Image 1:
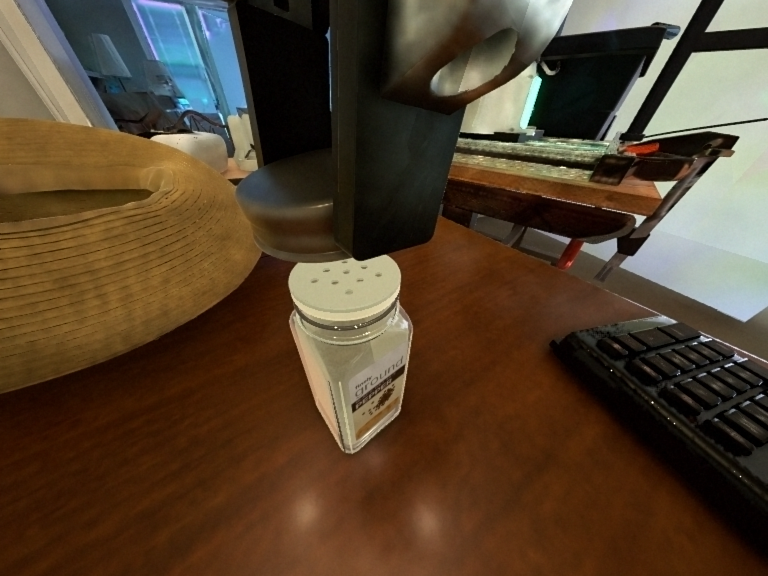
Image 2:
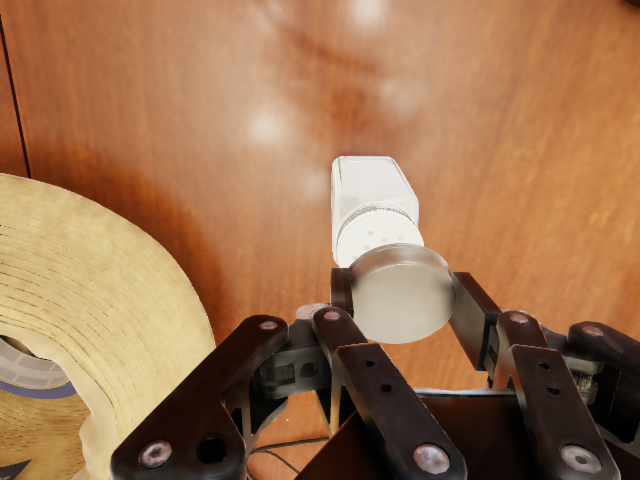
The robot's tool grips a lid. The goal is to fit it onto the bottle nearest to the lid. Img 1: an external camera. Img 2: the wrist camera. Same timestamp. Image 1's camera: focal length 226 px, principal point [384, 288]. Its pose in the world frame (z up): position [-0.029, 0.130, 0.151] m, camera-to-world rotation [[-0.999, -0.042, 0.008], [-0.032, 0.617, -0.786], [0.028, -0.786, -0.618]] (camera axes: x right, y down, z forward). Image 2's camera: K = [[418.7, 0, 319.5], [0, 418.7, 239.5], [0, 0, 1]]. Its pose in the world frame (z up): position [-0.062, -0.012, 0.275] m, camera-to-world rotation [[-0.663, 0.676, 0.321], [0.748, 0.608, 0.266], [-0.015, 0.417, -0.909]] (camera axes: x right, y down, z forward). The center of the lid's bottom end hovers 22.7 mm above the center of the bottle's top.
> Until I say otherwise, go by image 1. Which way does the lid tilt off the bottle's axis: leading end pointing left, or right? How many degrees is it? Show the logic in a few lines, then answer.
Leading end at [337, 214]
10 mm back along its center line: [327, 176]
If it were straight, that would be at [333, 175]
The difference has a component of 5.7 px left
At about 4.05 px/mm, that's 5.7 / 4.05 = 1.4 mm
Its rear end leans asin(1.4 / 10) = 8° that way, so its leading end points right
So: right, 8°
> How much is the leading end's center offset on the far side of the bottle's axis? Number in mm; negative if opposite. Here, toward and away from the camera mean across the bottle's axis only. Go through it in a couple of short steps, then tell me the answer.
Image 1: leading end at [337, 214], bottle at [346, 271]
Image 2: leading end at [395, 286], bottle at [380, 254]
Let g be the gap along the axis, d the offset away from image 1's camera, and s the offset to the right in image 1
s ≈ -1.0 mm
In image 1 it looks 16.2 mm out along the axis: 0.83 g + 0.56 d = 16.2
In image 2 it looks 14.1 mm out along the axis: 0.46 g - 0.63 d - 0.62 s = 14.1
Solving: g = 22.7 mm, d = -4.8 mm
So: -4.8
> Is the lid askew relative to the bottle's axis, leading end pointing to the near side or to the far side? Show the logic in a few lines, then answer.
Leading end at [337, 214]
10 mm back along its center line: [327, 176]
If it were straight, that would be at [333, 175]
The difference has a component of 0.8 px to the near side
At about 0.91 px/mm, that's 0.8 / 0.91 = 0.9 mm
Its rear end leans asin(0.9 / 10) = 5° that way, so its leading end points to the far side
So: far side
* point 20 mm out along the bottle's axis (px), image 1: [341, 217]
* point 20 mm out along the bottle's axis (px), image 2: [386, 276]
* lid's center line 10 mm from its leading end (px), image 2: [399, 303]
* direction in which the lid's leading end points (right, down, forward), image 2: [0.00, -0.56, 0.83]
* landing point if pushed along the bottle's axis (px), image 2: [388, 261]
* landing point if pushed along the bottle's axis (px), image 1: [343, 279]
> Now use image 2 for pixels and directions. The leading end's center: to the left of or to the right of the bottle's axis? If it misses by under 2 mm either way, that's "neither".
right
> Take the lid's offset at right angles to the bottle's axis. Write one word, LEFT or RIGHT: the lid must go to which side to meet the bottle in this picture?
LEFT
